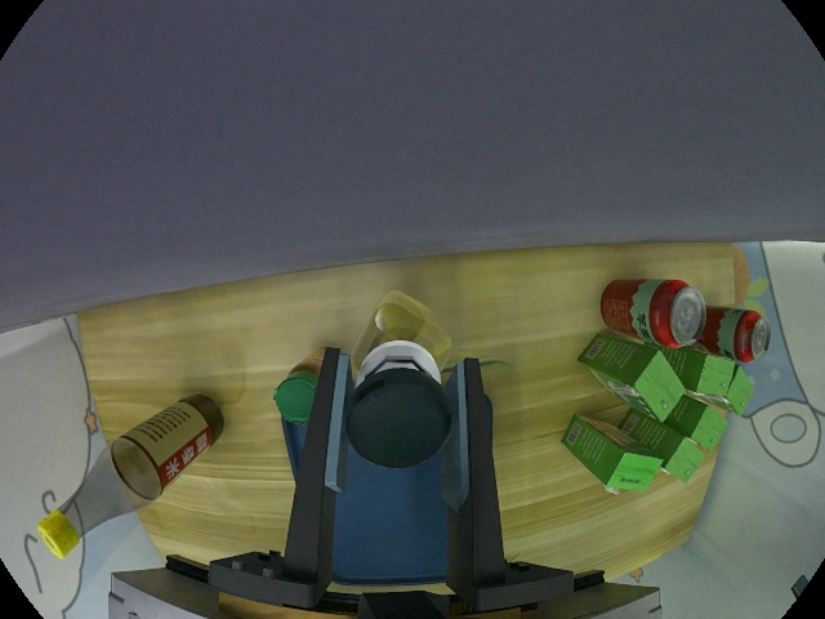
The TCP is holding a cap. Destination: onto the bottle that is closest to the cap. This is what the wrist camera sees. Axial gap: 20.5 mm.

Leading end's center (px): [398, 414]
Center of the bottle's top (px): [398, 392]
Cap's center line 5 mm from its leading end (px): [398, 422]
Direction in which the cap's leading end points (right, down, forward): [-0.06, -0.17, 0.98]
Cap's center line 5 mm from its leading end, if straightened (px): [398, 421]
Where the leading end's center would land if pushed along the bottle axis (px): [398, 392]

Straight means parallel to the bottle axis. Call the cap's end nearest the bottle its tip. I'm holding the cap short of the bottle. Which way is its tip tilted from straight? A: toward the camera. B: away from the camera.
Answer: A

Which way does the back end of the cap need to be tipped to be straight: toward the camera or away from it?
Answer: The back end needs to be tipped toward the camera.

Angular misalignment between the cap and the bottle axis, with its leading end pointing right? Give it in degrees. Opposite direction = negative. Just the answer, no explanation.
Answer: -2

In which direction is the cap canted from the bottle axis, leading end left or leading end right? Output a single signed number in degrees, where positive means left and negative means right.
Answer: 2

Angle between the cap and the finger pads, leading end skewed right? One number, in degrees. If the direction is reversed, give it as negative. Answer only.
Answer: 0
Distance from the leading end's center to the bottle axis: 0.0 mm
